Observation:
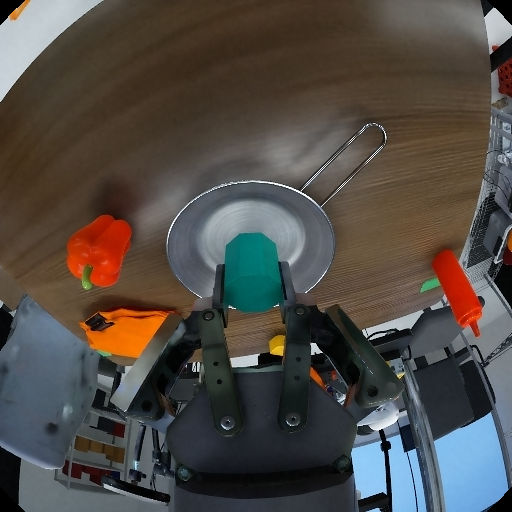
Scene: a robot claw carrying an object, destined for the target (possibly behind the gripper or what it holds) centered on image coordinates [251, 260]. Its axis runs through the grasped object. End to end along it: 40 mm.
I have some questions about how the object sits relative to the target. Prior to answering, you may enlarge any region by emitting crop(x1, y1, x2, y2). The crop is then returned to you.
crop(50, 120, 360, 430)
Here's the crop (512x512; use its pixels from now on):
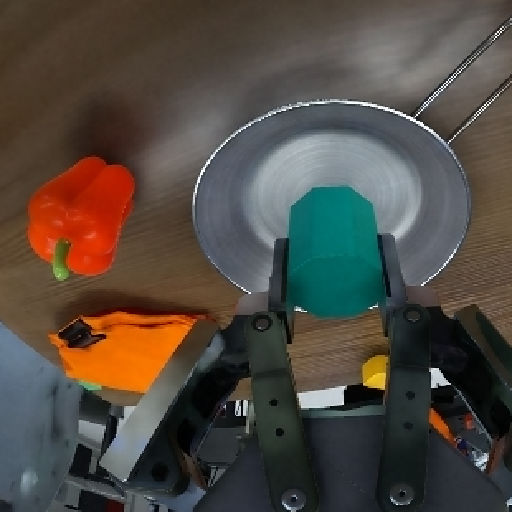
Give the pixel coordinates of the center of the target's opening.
[332, 232]
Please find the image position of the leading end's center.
[332, 219]
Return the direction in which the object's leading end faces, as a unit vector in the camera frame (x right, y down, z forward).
[-0.04, -0.67, 0.75]
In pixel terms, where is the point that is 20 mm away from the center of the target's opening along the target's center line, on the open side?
[334, 263]
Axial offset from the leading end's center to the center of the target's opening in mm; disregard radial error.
4.9 mm
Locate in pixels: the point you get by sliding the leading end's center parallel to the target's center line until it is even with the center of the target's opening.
[332, 212]
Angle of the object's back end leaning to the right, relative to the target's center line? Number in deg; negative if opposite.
0
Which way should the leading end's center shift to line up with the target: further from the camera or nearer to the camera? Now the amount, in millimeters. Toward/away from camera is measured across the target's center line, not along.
further, 12.2 mm
